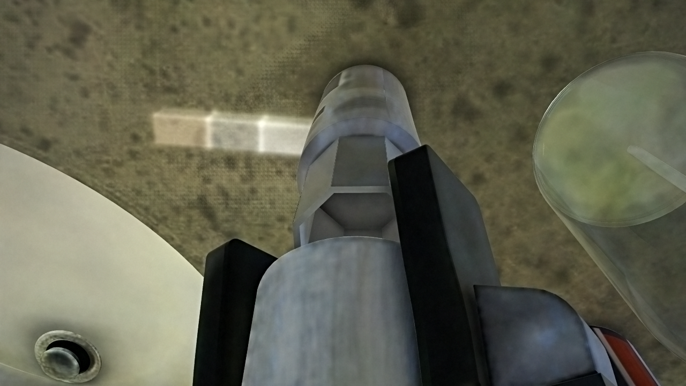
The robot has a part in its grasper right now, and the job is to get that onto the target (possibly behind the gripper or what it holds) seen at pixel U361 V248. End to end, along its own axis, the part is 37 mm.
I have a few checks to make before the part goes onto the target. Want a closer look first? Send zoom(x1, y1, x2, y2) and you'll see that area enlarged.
zoom(280, 56, 610, 386)
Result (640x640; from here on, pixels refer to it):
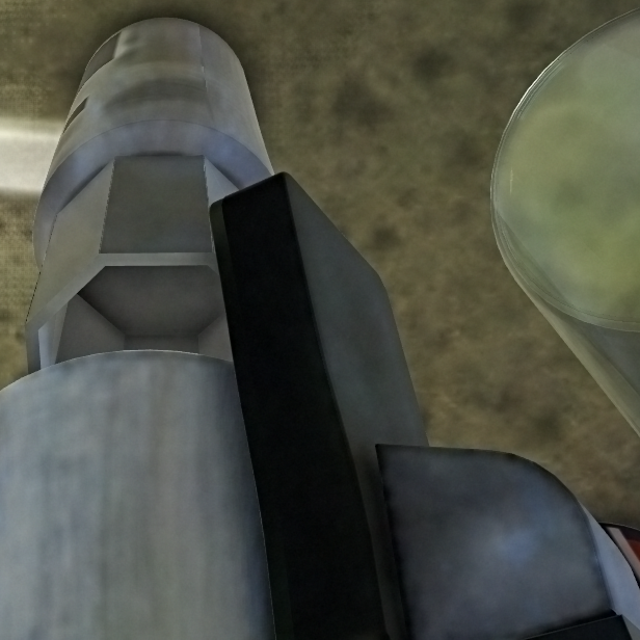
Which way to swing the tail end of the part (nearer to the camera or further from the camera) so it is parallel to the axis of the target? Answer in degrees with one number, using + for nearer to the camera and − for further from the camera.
21
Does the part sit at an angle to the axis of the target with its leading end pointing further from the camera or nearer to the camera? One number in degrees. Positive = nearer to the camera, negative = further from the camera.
21
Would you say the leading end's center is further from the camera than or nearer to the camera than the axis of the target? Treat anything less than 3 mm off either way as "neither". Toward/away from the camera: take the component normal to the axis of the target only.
neither
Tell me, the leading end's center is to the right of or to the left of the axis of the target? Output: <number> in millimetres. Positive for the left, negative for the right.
0.5
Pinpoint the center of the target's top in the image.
(157, 372)
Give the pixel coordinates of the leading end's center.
(150, 460)
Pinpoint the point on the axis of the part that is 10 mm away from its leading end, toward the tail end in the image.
(147, 558)
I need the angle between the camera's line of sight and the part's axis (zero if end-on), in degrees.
56
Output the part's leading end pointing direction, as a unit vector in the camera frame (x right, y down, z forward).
[0.05, -0.70, 0.71]
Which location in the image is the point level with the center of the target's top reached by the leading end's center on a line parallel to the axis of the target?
(153, 373)
